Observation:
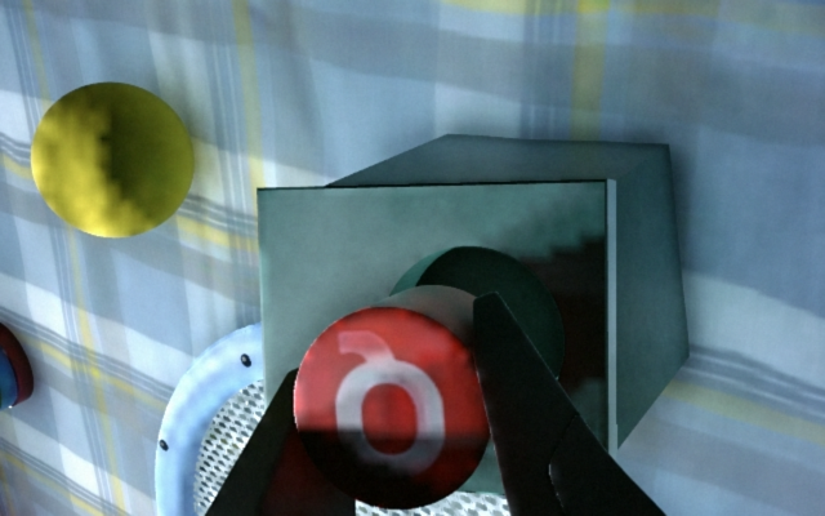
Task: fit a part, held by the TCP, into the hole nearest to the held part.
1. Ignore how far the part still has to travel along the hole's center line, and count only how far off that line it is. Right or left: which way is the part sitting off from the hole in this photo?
left

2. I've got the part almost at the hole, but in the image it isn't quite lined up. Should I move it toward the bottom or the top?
top

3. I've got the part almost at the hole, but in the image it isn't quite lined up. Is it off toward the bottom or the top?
bottom

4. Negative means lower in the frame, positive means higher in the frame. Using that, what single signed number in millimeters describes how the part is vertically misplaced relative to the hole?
-5 mm
